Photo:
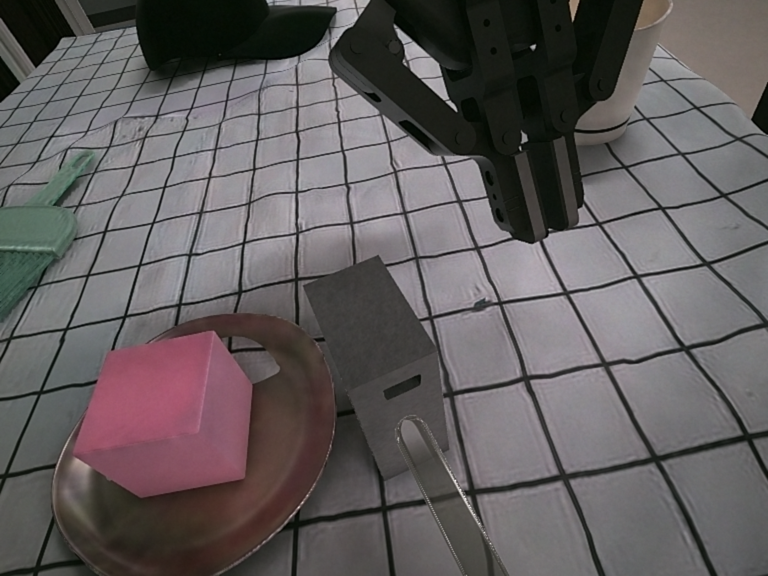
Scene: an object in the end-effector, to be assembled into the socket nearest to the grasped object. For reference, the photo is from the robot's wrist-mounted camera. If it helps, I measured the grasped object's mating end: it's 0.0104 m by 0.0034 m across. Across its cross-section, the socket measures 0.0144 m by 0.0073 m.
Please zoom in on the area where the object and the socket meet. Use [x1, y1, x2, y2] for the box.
[260, 310, 520, 570]
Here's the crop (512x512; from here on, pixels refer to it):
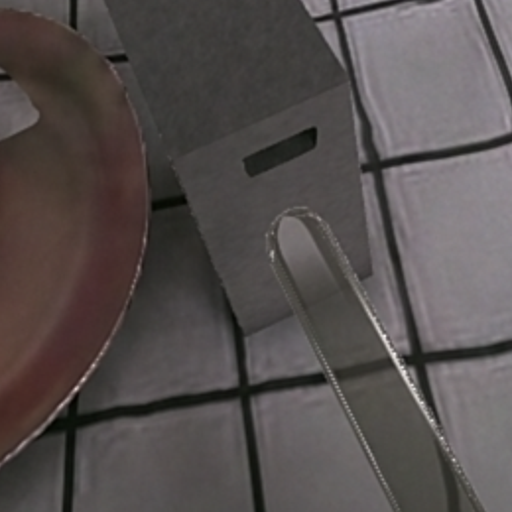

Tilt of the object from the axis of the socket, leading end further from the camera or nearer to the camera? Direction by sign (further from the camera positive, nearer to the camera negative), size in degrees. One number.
1.2

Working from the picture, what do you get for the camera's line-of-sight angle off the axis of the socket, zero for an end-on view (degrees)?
59.9

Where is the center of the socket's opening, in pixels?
(281, 152)

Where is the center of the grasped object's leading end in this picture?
(285, 215)

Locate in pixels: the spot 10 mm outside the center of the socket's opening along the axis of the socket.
(305, 200)

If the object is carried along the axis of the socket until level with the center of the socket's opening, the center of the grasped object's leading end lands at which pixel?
(247, 139)

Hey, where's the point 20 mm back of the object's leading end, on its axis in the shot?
(345, 330)

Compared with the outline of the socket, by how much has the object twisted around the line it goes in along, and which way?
Anticlockwise, 18.6°.

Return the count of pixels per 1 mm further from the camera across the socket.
2.9

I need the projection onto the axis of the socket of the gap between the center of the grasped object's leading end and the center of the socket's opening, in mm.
15.4

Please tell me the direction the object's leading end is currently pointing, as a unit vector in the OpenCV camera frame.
[-0.40, -0.62, 0.67]

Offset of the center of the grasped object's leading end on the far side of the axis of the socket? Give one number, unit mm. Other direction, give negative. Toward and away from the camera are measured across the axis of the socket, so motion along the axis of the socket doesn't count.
-9.1

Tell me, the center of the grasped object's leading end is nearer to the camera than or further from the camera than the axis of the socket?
nearer
